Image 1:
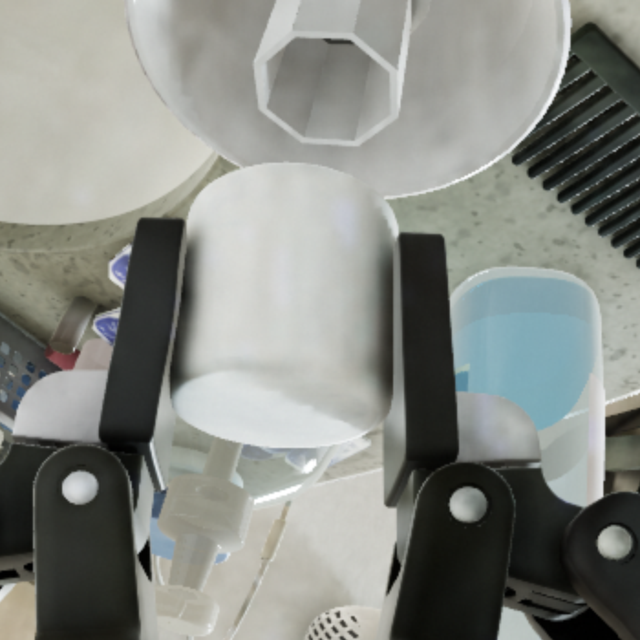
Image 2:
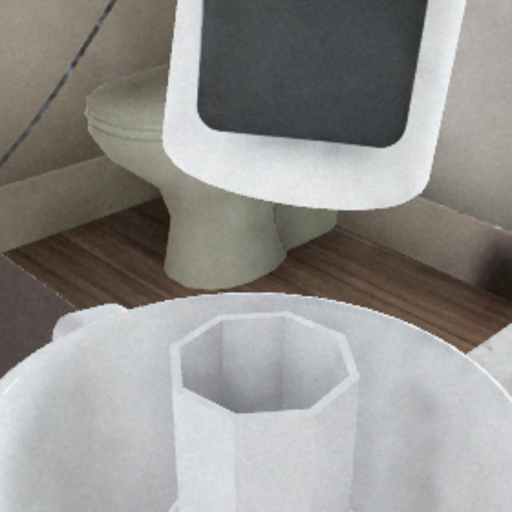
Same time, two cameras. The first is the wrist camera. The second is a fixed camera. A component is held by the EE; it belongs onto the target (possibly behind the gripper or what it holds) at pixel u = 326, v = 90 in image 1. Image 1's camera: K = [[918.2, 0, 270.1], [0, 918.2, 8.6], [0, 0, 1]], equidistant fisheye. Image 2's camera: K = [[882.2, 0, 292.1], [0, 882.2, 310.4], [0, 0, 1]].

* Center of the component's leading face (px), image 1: (293, 221)
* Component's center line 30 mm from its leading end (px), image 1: (280, 385)
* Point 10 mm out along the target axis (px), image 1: (317, 125)
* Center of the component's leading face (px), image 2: (293, 170)
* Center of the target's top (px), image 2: (262, 361)
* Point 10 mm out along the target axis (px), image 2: (262, 303)
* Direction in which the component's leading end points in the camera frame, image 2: [-0.15, 0.90, 0.40]
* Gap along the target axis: 30.4 mm
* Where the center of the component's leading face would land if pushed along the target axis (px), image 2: (288, 362)
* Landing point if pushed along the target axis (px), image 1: (322, 105)

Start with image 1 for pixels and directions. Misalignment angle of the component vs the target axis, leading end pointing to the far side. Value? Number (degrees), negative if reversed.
-6

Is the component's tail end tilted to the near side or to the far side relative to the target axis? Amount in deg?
Far side, 6 degrees

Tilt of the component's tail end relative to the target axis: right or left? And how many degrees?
Right, 8 degrees

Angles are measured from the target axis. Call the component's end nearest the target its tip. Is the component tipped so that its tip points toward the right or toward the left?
Its tip points toward the left.

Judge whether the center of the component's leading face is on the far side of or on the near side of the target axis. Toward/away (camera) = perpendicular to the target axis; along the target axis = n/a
Far side

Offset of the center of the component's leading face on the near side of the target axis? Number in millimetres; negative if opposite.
-3.9

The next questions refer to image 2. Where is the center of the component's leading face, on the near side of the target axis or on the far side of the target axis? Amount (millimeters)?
Near side, 0.4 mm
